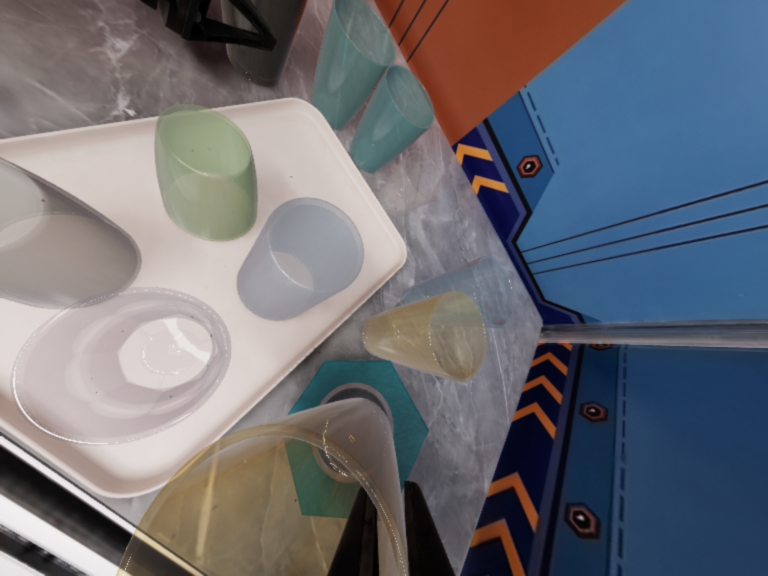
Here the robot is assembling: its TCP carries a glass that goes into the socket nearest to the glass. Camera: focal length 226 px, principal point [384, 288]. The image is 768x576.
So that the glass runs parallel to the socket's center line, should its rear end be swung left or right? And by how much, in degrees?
Left, 1.1°
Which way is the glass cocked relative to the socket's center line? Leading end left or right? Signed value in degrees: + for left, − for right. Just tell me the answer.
+1.1
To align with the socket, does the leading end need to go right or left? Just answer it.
Left
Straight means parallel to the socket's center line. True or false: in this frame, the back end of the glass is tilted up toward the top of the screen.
False
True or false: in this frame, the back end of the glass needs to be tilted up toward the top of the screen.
True
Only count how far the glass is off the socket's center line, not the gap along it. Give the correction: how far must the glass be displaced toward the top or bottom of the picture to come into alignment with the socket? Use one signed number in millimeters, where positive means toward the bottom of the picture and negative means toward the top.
-5.5 mm
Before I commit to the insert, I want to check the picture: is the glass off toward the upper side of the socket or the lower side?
It's off toward the lower side in the picture.
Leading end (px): [357, 435]
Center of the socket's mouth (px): [351, 427]
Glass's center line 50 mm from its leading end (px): [341, 461]
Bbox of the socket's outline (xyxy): [315, 387, 388, 475]
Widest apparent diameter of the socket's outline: 88 px
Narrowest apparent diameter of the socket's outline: 72 px
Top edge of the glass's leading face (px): [357, 397]
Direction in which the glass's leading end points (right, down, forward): [0.09, 0.30, 0.95]
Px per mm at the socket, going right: 1.1
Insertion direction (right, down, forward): [0.11, 0.50, 0.86]
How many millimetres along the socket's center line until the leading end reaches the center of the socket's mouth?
Unclear from nearly end-on: about 5 to 31 mm. A side view would settle it.
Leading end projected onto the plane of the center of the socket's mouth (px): [359, 435]
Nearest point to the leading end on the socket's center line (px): [349, 428]
